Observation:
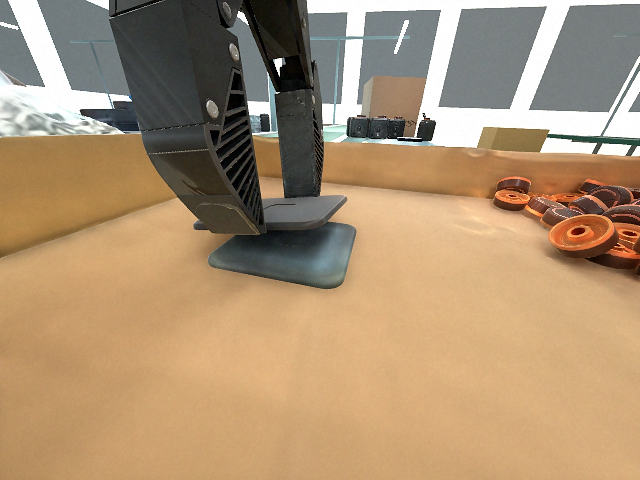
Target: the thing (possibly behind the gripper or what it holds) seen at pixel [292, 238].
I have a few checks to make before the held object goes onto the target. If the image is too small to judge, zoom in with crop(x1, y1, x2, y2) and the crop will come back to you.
crop(120, 80, 390, 350)
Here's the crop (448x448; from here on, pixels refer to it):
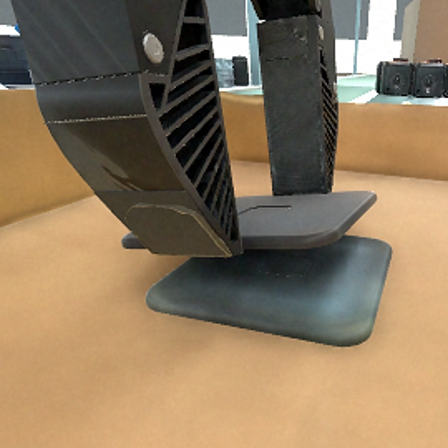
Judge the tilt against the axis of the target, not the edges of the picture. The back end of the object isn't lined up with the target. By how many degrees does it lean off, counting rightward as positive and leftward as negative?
-6°
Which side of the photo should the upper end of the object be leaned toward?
The right.
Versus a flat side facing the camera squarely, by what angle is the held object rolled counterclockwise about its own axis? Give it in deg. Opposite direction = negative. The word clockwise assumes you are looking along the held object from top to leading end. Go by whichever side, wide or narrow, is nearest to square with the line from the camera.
-28
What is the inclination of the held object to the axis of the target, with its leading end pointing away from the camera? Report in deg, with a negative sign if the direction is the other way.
-9
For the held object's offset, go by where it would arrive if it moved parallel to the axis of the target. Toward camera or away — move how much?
9.6 mm toward the camera.
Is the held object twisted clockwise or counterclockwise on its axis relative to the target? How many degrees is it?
Clockwise, 3°
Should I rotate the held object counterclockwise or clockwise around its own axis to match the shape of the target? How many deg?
Counterclockwise, 3°
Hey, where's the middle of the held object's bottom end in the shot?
(265, 218)
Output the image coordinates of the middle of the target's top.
(285, 263)
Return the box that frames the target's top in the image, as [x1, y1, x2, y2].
[130, 218, 394, 343]
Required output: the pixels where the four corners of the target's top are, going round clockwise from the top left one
(130, 299), (238, 218), (394, 238), (368, 343)
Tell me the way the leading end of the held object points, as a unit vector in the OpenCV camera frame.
[0.10, 0.94, 0.33]
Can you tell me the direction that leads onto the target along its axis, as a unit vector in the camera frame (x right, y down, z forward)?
[-0.04, 0.89, 0.46]
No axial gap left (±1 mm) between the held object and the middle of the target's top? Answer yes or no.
No
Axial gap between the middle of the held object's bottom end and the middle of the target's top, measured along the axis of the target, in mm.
14.3 mm
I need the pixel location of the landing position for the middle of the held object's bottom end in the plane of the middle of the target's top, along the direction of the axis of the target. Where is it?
(267, 253)
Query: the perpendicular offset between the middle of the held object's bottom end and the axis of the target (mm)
11.9 mm
